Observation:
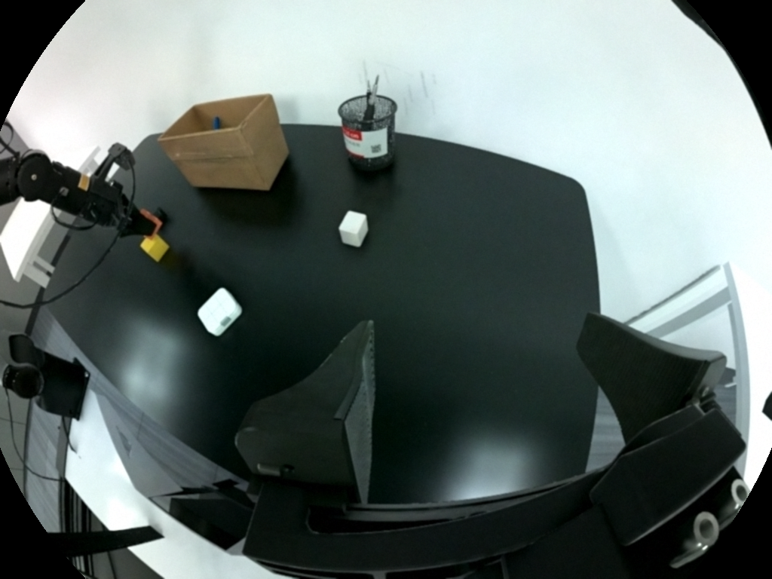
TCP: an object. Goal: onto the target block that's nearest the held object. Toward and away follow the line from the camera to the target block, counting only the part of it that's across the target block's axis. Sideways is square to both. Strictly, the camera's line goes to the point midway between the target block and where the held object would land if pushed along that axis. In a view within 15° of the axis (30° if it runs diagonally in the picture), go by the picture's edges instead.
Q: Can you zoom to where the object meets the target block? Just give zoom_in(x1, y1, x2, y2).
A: zoom_in(120, 190, 220, 290)
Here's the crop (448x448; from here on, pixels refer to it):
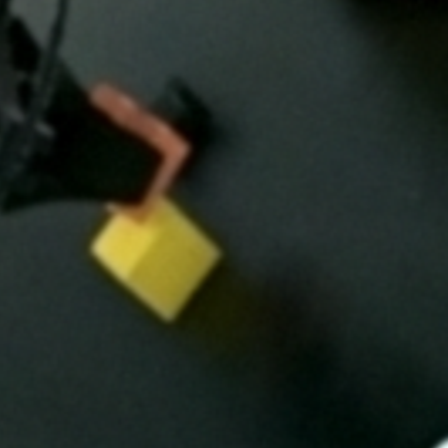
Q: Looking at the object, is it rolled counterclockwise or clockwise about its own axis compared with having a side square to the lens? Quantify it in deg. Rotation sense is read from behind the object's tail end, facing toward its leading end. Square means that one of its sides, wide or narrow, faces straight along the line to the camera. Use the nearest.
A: clockwise, 4°
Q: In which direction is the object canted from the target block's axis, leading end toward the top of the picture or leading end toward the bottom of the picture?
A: up
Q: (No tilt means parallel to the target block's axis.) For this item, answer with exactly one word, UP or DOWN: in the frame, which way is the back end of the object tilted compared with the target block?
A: DOWN
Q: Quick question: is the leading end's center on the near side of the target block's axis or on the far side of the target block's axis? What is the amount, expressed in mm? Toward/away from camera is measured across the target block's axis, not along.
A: Unclear from this view: somewhere between 12.0 mm to the near side and 1.0 mm to the near side. A closer look or another angle would help.
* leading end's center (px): (149, 173)
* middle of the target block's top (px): (132, 228)
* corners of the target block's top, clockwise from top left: (143, 179), (177, 208), (122, 281), (90, 248)
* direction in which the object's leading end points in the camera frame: [0.10, 0.26, 0.96]
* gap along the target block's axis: 11.7 mm
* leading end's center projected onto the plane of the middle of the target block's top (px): (166, 190)
